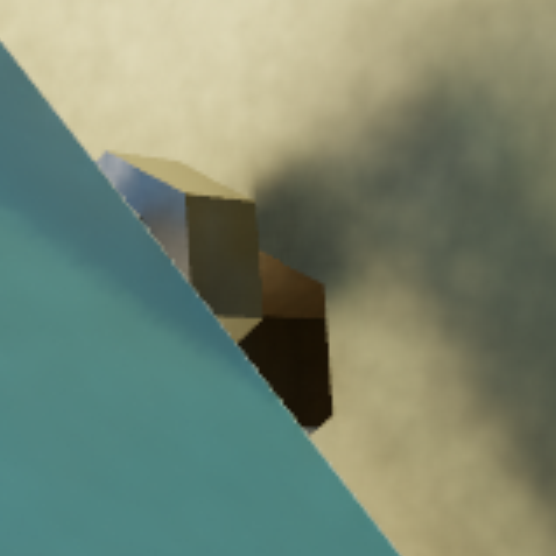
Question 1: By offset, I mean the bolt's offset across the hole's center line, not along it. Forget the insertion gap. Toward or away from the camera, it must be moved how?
Away from the camera

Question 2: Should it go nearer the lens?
No

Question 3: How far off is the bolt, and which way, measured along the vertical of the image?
4.4 mm toward the top

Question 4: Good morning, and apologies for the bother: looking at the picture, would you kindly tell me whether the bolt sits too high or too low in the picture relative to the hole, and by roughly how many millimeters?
Too high, by 4.4 mm
